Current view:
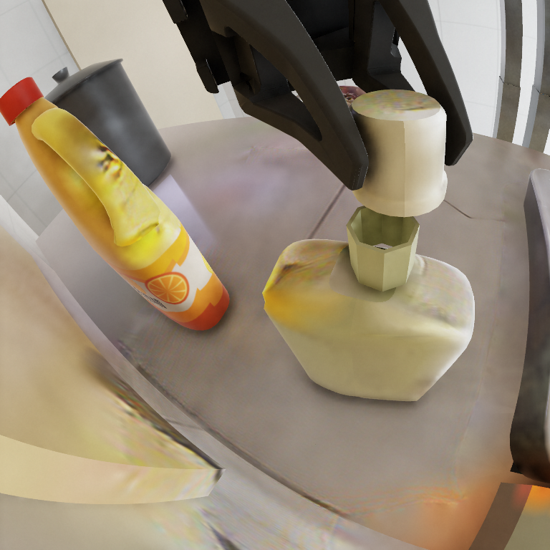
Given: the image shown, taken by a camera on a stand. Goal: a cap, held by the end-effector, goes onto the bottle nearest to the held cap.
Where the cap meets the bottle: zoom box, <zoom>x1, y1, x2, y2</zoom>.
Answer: <zoom>220, 50, 490, 320</zoom>
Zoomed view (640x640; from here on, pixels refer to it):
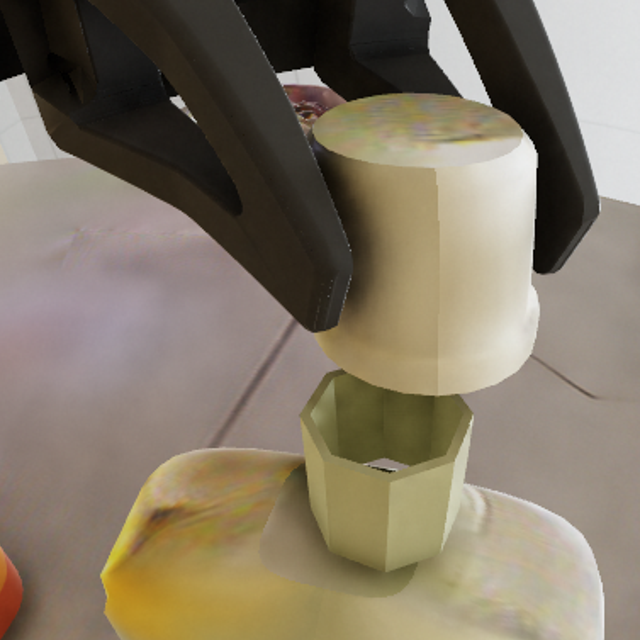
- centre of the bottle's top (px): (386, 413)
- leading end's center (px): (423, 316)
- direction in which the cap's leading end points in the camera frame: [0.29, 0.57, 0.77]
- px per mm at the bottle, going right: 7.1
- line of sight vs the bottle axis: 45.6°
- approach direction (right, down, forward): [0.28, 0.58, 0.77]
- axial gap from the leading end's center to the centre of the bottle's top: 13 mm
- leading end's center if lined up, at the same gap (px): (385, 341)
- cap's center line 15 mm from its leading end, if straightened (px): (422, 214)
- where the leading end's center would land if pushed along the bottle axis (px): (421, 388)
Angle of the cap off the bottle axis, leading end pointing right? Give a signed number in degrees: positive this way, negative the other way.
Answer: 0.2
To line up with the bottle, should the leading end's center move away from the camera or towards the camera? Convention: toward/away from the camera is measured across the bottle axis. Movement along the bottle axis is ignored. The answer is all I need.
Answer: towards
